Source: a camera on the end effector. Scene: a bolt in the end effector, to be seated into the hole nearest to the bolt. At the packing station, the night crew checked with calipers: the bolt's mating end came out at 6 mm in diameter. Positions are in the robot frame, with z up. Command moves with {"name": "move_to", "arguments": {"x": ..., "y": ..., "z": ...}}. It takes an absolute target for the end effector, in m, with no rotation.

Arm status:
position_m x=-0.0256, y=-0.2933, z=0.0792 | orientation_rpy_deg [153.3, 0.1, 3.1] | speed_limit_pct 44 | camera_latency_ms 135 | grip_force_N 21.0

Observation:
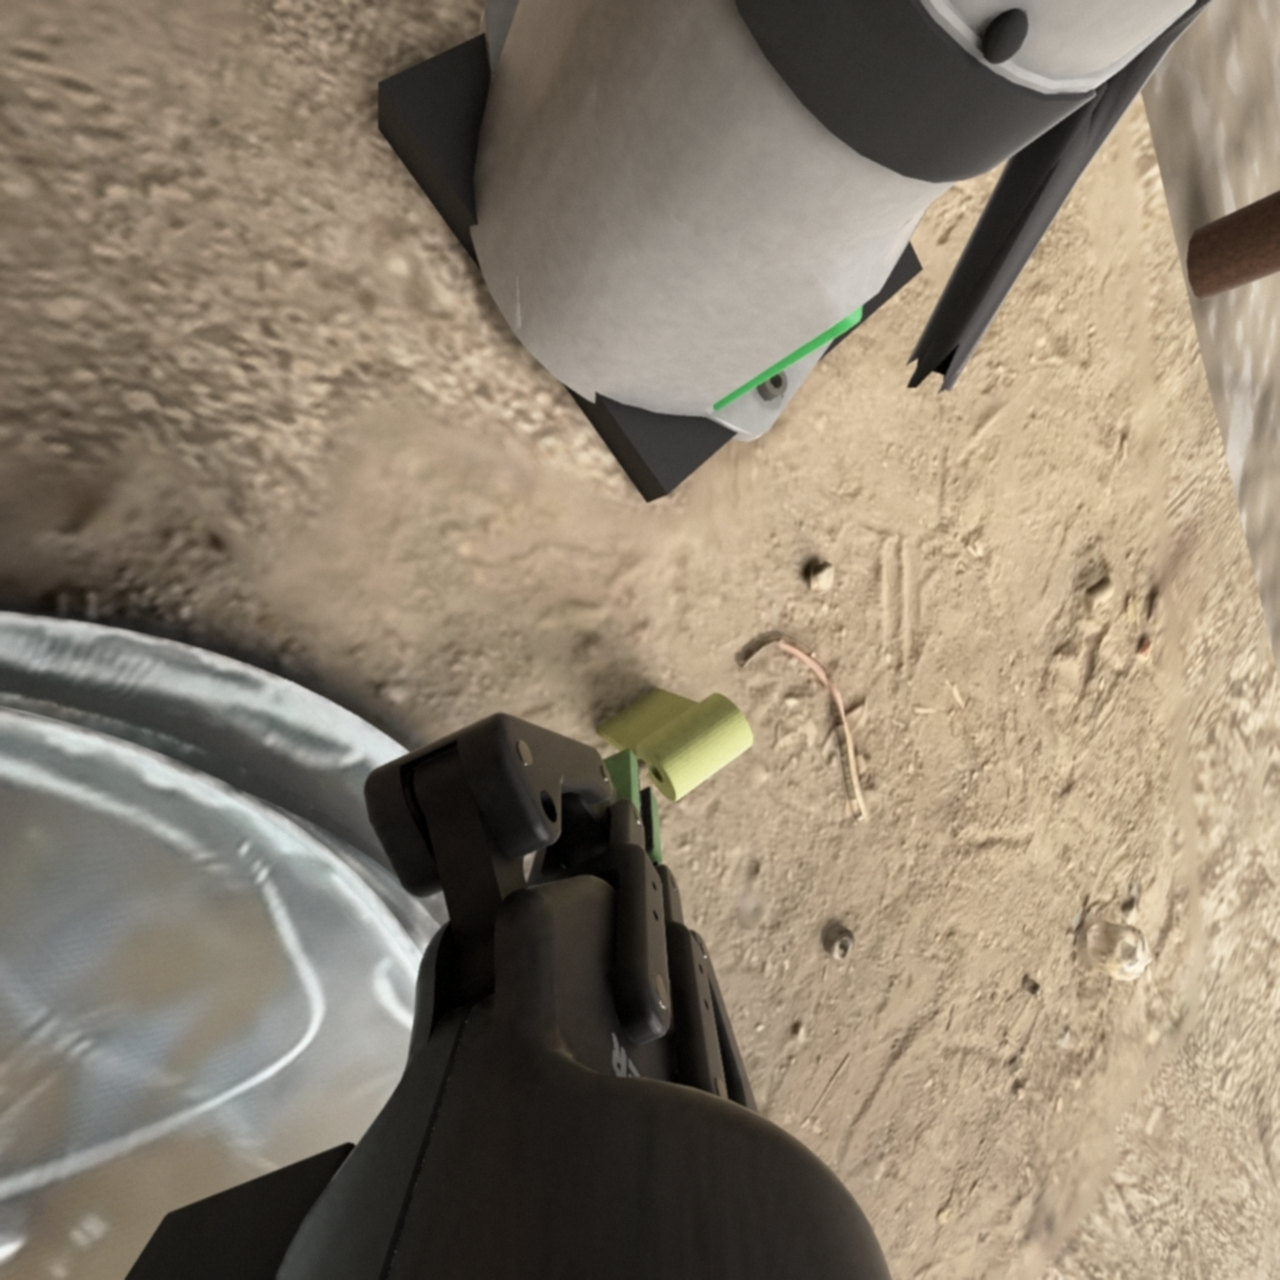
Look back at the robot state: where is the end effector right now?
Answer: x=-0.0256, y=-0.2933, z=0.0792
